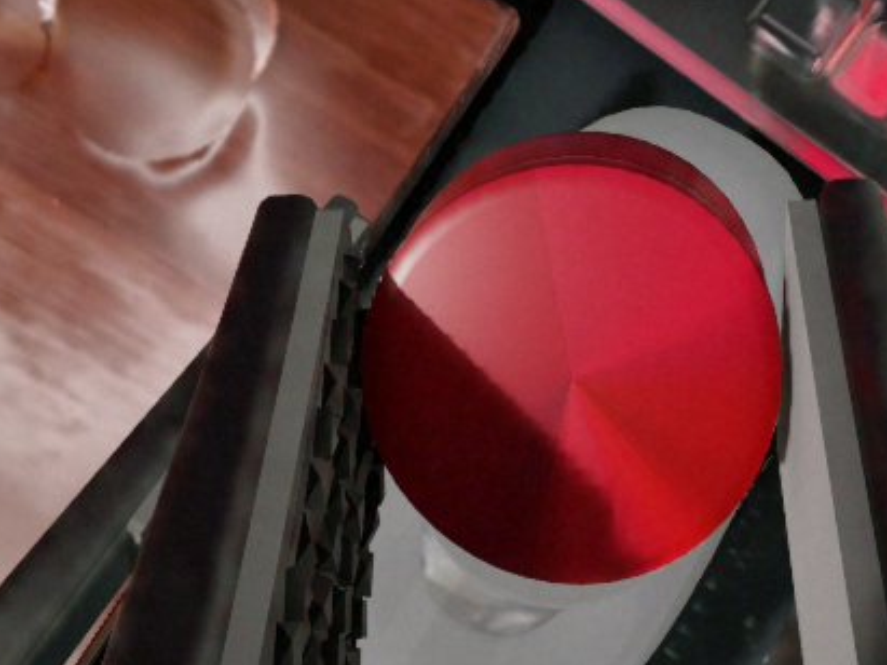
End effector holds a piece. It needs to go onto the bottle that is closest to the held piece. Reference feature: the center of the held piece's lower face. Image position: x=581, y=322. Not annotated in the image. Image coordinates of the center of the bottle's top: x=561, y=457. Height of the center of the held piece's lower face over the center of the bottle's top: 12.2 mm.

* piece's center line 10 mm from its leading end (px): x=576, y=351
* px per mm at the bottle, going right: 11.7
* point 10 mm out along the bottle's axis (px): x=559, y=464
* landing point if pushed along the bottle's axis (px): x=582, y=325

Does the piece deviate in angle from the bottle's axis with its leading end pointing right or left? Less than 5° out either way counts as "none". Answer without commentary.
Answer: none

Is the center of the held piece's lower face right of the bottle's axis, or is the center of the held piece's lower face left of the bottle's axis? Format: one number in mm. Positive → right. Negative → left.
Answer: 2

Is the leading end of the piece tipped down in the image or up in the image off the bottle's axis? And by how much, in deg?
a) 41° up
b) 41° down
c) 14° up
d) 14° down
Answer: c

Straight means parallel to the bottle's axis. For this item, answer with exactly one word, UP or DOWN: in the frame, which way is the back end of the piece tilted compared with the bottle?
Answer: DOWN

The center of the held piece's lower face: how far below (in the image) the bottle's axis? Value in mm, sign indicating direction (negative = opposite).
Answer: -11

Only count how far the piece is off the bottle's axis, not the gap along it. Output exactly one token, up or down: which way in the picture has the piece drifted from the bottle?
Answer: up
